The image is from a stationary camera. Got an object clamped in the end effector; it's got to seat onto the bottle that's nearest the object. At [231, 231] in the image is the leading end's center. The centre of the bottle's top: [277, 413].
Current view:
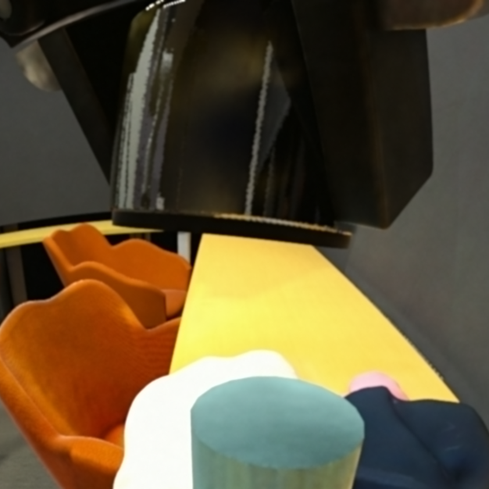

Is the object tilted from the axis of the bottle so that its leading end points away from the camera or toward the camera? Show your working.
If it were straight, the object would be seen about 82° from end-on
It's seen about 86° from end-on
Its rear end leans 86 - 82 = 4° away from the camera, so its leading end points toward the camera
So: Toward

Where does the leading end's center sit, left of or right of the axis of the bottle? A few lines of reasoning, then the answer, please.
Leading end at [231, 231], bottle at [277, 413]
Gap along the axis ≈ 32.0 mm
Pushed straight on, it lands at [226, 407]
Its miss has a component of 52.2 px left
Scale that way ≈ 5.49 px/mm
Offset = 52.2 / 5.49 = 9.5 mm
So: Left

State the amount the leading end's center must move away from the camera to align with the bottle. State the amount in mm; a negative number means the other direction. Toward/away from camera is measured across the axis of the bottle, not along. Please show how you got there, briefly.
Leading end at [231, 231], bottle at [277, 413]
Gap along the axis ≈ 32.0 mm
Pushed straight on, it lands at [226, 407]
Its miss has a component of 3.1 px away from the camera
Scale that way ≈ 2.72 px/mm
Offset = 3.1 / 2.72 = 1.1 mm
So: -1.1

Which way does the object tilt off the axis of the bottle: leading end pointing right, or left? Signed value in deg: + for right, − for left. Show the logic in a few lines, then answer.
Leading end at [231, 231]
30 mm back along its center line: [256, 52]
If it were straight, that would be at [239, 47]
The difference has a component of 16.5 px right
At about 7.0 px/mm, that's 16.5 / 7.0 = 2.4 mm
Its rear end leans asin(2.4 / 30) = 5° that way, so its leading end points left
So: -5
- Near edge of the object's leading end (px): [221, 240]
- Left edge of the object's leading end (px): [116, 224]
